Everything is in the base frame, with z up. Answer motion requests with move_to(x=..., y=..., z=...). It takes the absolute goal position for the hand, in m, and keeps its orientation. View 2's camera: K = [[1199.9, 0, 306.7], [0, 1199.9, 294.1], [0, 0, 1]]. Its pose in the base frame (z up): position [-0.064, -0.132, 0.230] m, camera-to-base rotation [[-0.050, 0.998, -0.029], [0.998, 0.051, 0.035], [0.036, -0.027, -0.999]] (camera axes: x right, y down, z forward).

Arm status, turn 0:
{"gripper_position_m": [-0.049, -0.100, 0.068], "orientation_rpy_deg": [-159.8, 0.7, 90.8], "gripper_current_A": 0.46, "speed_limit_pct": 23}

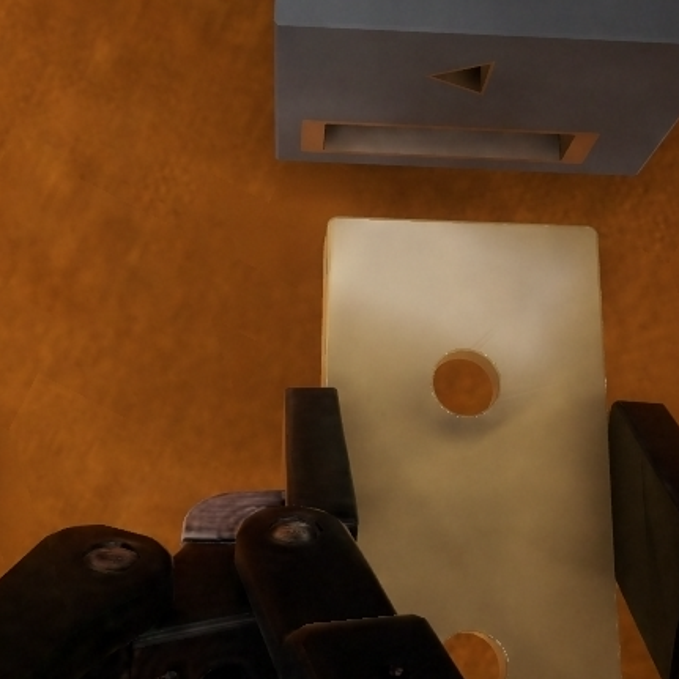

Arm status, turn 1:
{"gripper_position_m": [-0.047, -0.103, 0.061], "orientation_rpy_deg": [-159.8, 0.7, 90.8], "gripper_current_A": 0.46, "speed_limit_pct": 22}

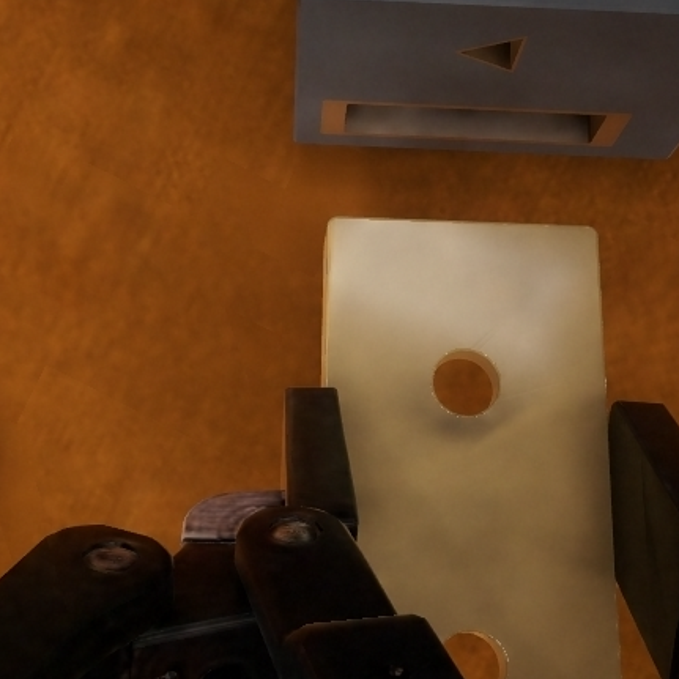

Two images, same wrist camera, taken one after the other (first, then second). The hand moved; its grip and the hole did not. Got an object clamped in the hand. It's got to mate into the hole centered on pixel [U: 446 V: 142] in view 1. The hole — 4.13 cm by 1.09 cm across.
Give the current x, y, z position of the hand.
[-0.047, -0.103, 0.061]
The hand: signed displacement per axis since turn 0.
[0.002, -0.003, -0.007]
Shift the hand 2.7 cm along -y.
move_to(x=-0.047, y=-0.130, z=0.061)
